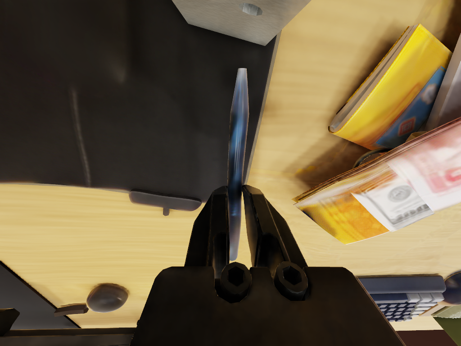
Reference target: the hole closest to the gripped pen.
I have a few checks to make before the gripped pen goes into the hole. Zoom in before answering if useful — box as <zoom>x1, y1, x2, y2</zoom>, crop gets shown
<zoom>120, 0, 330, 210</zoom>
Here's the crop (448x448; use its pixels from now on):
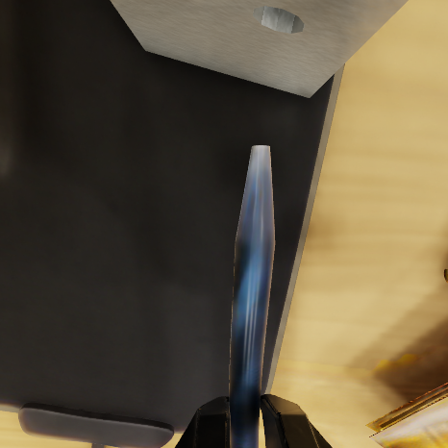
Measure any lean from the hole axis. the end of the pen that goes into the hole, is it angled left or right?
left
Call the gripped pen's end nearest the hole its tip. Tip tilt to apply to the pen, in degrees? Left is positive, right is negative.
-11°
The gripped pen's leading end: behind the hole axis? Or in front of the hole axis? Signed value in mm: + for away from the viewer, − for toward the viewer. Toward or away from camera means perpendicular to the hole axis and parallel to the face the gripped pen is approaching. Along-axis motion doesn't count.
-6
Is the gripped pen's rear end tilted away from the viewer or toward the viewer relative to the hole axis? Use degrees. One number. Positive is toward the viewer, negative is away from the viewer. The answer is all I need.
1
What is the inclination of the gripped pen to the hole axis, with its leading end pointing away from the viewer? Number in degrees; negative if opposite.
1
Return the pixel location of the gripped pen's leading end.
(260, 146)
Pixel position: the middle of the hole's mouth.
(278, 20)
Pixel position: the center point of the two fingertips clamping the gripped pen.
(244, 401)
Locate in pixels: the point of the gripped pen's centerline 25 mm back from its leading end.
(255, 264)
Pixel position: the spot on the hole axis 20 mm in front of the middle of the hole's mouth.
(254, 139)
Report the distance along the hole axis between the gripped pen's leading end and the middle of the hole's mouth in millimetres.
21 mm
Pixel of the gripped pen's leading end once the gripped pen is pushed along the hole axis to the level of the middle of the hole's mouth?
(290, 10)
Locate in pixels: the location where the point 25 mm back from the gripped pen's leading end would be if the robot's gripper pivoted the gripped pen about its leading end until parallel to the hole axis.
(235, 261)
